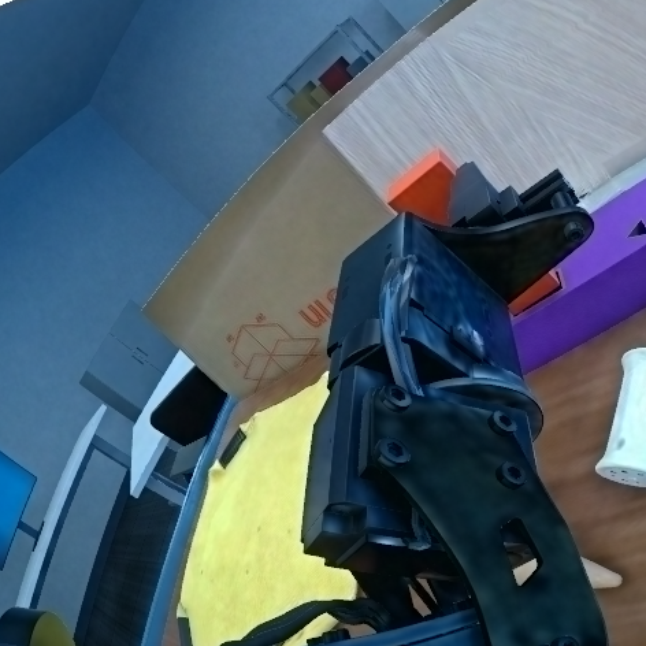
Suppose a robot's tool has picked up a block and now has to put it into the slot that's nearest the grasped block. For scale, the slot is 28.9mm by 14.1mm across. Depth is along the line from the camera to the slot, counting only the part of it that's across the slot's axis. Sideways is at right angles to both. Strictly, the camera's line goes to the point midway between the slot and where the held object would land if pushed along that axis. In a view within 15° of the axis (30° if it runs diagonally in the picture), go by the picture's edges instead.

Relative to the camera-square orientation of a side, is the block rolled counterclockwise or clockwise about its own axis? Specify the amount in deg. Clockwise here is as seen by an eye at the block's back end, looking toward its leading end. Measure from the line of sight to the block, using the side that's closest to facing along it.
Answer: 19° clockwise

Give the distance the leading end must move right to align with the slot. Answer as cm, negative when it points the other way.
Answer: 0.01

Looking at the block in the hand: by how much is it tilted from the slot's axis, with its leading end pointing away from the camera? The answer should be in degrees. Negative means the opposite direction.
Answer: 4
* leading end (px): (533, 292)
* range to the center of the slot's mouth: 23.8 cm
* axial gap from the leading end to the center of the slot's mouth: 0.18 cm
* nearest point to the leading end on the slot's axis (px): (533, 291)
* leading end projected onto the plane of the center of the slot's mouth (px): (535, 294)
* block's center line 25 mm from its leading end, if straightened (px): (503, 261)
